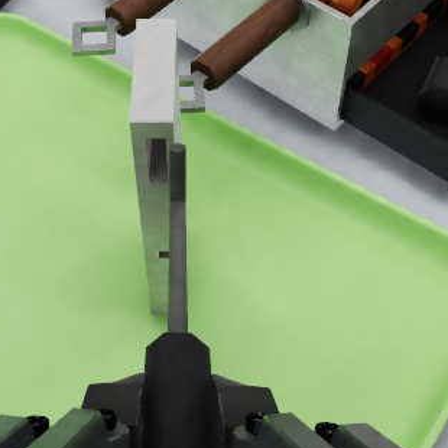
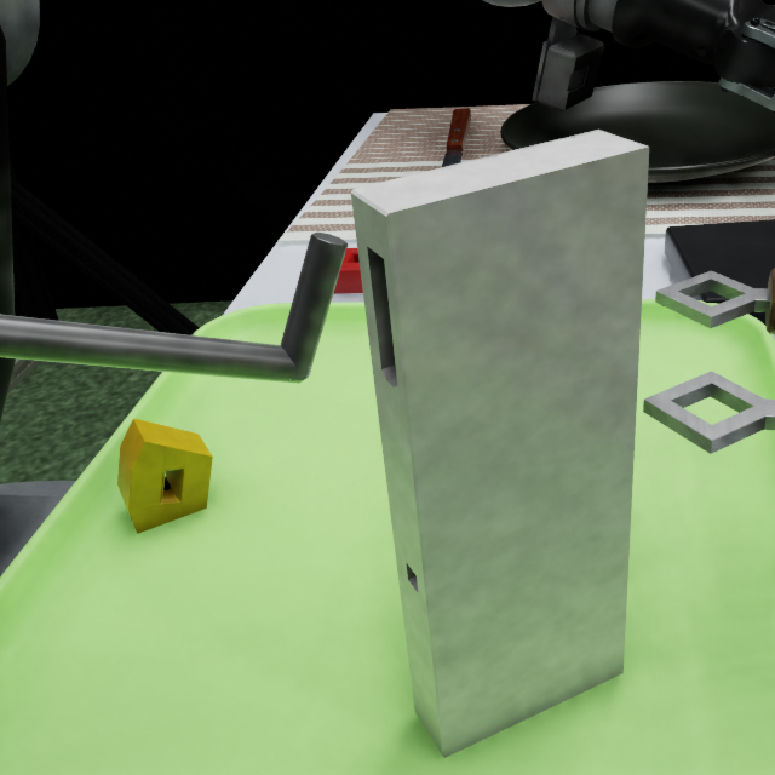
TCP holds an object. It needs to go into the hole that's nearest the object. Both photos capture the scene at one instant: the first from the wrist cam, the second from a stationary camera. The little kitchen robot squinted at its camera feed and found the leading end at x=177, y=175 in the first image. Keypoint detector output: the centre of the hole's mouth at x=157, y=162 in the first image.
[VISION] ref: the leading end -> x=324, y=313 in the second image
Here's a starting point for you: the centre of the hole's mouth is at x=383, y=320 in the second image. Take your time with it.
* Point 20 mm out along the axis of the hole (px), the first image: x=155, y=203
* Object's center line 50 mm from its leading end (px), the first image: x=177, y=248
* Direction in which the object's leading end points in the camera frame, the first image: [0.03, -0.44, 0.90]
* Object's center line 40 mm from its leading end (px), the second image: x=93, y=282
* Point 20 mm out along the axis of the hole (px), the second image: x=286, y=349
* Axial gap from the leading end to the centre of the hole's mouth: 0.0143 m
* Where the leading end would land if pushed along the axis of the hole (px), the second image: x=397, y=292
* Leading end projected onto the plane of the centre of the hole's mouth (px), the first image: x=178, y=146
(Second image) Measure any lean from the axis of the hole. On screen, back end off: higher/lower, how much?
Higher, 21°
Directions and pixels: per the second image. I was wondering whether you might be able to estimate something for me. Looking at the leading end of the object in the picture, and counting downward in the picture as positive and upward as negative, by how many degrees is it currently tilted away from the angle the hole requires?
+21°
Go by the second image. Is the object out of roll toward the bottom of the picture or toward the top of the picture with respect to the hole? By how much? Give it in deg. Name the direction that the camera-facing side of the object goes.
Down, 1°
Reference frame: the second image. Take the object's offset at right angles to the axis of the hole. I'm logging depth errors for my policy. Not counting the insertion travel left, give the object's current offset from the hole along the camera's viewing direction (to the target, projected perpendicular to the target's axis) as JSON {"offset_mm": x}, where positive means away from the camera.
{"offset_mm": -12.0}
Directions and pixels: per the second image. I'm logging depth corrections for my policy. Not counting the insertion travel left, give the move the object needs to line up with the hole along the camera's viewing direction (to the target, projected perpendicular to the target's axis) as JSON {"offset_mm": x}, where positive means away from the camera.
{"offset_mm": 12.0}
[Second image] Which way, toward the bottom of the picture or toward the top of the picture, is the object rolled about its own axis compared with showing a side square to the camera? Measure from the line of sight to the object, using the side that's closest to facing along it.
Down
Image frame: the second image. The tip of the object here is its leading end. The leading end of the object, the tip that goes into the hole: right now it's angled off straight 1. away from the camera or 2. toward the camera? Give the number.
1
